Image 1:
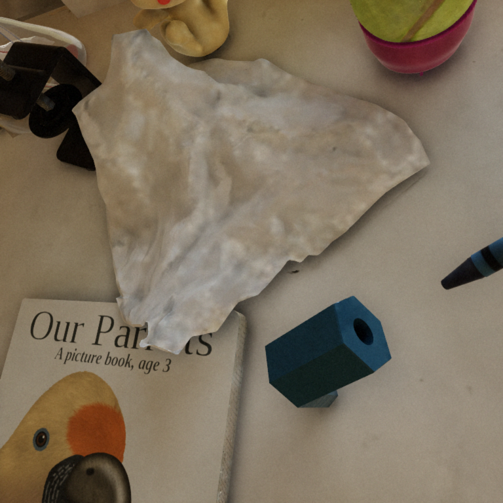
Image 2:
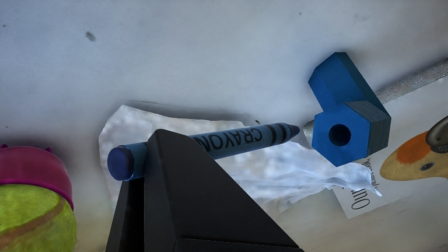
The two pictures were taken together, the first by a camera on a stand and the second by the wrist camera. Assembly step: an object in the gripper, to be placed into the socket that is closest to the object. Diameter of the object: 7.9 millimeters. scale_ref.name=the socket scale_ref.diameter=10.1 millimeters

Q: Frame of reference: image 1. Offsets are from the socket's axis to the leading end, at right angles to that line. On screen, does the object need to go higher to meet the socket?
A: No
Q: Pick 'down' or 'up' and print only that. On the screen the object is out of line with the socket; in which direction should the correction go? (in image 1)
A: down
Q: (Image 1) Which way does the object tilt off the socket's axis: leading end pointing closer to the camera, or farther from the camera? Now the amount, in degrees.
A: Closer, 1°
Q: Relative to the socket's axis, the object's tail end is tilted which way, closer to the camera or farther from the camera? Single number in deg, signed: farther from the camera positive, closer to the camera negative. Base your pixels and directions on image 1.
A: 1
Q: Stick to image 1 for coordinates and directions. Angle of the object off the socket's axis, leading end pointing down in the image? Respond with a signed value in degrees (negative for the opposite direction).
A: 1
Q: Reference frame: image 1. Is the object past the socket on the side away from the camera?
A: Yes
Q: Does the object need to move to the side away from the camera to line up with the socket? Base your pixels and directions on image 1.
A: No
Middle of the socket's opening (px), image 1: [363, 331]
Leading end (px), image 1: [443, 285]
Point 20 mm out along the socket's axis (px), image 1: [411, 305]
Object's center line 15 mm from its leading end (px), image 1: [486, 261]
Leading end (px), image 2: [296, 130]
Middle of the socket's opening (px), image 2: [339, 135]
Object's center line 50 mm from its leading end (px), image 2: [218, 144]
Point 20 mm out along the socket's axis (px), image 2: [322, 140]
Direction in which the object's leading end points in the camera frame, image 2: [0.60, -0.08, 0.79]
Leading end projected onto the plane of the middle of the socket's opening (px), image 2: [324, 124]
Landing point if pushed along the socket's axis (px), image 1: [372, 324]
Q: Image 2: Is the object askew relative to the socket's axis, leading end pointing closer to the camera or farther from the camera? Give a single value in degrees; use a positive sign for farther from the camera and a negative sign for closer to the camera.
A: -1
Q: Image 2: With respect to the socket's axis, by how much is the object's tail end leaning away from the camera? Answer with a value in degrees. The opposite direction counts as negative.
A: 1
